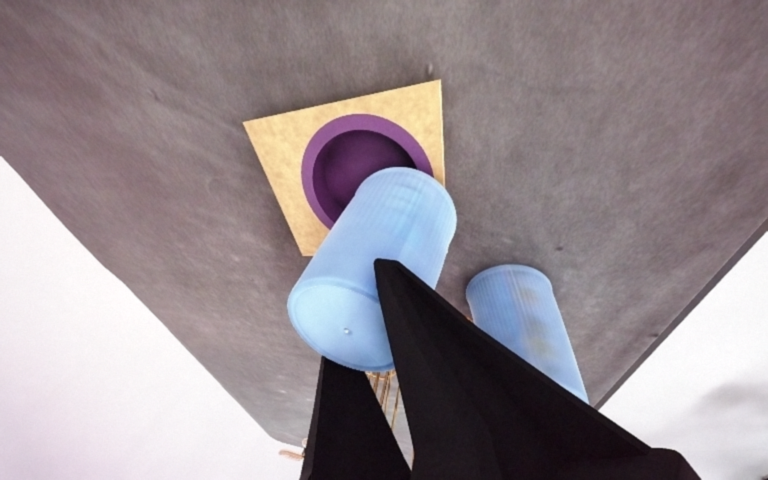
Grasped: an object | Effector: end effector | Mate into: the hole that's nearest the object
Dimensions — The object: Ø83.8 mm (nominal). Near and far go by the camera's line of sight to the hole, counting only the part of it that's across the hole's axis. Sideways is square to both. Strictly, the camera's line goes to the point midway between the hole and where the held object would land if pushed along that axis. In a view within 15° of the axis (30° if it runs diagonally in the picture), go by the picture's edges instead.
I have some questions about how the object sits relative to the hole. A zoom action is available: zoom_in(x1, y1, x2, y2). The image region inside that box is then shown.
zoom_in(280, 150, 600, 470)
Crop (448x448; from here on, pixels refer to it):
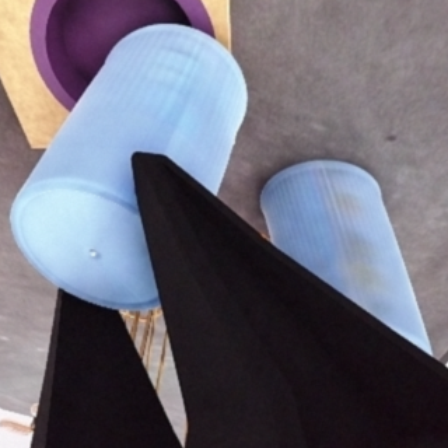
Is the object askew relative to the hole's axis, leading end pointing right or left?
Right
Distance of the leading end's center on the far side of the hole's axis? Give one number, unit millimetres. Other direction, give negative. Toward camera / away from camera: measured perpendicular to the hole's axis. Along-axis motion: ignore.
7
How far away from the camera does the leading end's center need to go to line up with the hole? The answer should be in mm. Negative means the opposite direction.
-7
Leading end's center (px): (169, 98)
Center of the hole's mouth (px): (119, 57)
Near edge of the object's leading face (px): (206, 32)
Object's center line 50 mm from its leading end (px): (145, 147)
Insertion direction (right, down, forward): [0.20, -0.55, 0.81]
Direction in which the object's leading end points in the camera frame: [0.27, -0.51, 0.82]
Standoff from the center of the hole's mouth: 4 mm
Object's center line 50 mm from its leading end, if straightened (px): (154, 152)
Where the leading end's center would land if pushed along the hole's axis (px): (170, 94)
